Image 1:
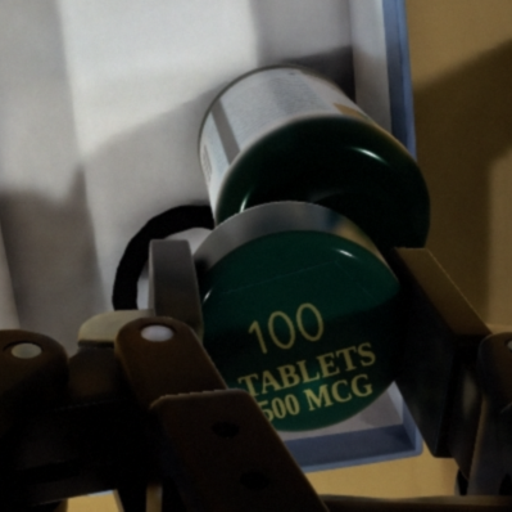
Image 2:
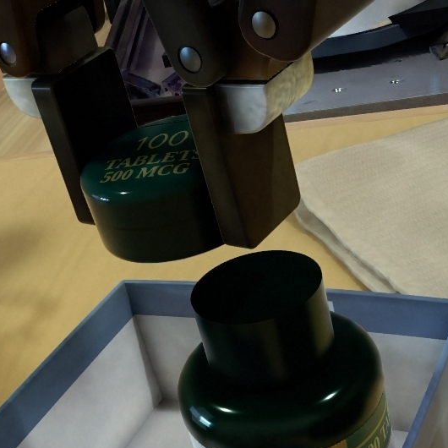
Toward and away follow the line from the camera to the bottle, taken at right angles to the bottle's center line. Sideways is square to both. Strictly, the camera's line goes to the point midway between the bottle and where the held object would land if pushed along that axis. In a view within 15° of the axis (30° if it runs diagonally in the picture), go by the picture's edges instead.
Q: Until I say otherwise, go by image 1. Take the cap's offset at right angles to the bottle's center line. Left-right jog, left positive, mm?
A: -14.2 mm
